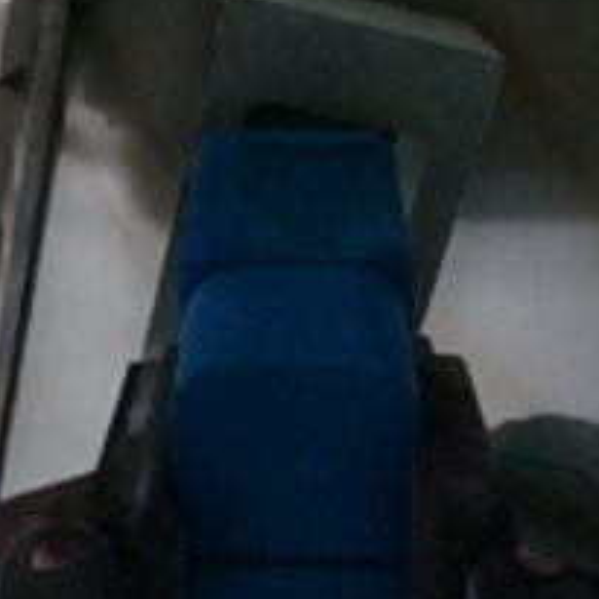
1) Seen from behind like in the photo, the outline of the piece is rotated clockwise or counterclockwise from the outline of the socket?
counterclockwise
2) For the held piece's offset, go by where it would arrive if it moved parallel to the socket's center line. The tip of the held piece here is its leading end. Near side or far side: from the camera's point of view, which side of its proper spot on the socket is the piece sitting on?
Near side
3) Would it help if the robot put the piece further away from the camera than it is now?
Yes
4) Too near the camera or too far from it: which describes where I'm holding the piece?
Too near the camera.
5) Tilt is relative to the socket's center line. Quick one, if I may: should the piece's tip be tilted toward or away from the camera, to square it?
Away
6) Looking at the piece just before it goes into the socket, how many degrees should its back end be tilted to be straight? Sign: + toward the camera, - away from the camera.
+9.1°
